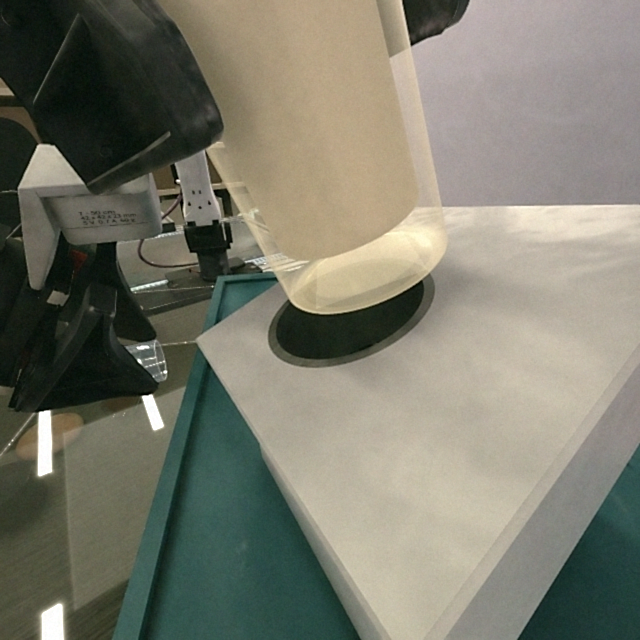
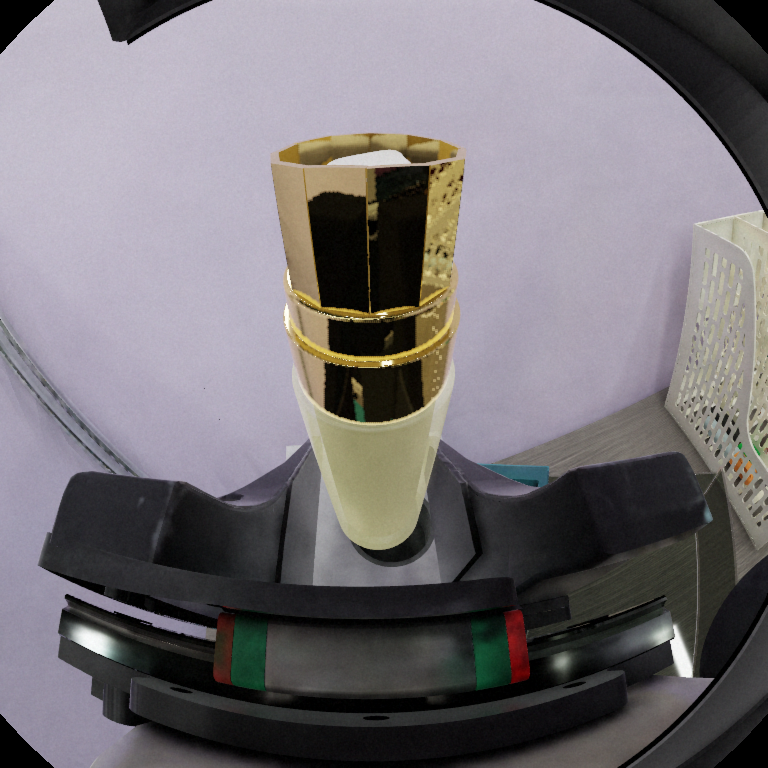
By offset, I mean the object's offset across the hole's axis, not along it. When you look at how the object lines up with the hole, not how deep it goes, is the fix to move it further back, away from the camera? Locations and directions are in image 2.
No

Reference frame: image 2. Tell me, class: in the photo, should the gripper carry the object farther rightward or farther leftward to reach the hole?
It should carry it farther rightward.

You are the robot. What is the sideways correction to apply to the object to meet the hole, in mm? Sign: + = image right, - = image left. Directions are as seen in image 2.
+7.1 mm
